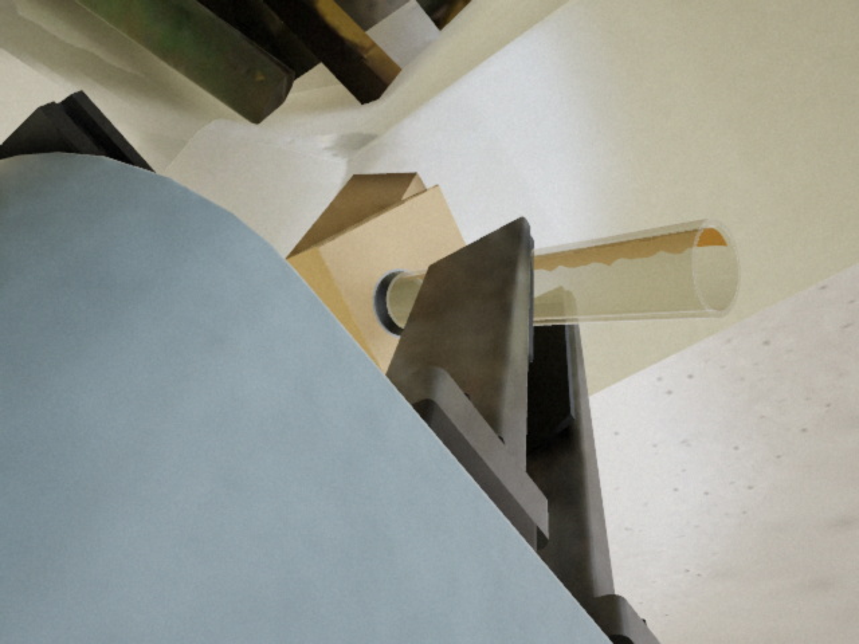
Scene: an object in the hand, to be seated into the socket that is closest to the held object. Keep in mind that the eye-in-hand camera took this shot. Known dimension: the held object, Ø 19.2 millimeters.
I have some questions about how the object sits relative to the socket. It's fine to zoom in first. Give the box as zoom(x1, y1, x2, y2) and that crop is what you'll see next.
zoom(280, 190, 540, 450)
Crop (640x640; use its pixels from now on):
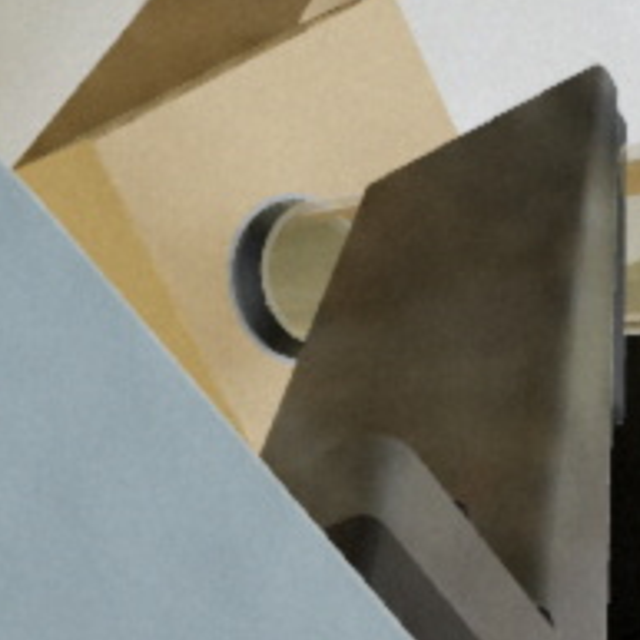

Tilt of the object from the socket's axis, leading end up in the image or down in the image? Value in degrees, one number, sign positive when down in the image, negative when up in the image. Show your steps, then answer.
Leading end at [321, 272]
50 mm back along its center line: [603, 242]
If it were straight, that would be at [599, 212]
The difference has a component of 30.1 px down in the image
At about 9.6 px/mm, that's 30.1 / 9.6 = 3.1 mm
Its tail end leans asin(3.1 / 50) = 4° that way, so its leading end points up in the image
Answer: -4

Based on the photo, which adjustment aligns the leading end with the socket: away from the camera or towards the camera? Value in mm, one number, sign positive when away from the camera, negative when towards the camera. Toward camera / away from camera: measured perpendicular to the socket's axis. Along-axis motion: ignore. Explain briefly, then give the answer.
Leading end at [321, 272], socket at [302, 279]
Gap along the axis ≈ 9.4 mm
Pushed straight in, it lands at [281, 281]
Its miss has a component of 20.8 px towards the camera
Scale that way ≈ 5.99 px/mm
Offset = 20.8 / 5.99 = 3.5 mm
Answer: 3.5
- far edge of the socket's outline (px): [364, 266]
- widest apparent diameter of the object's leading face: 147 px
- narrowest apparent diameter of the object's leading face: 118 px
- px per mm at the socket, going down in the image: 7.3
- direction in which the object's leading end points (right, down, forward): [-0.61, 0.04, 0.79]
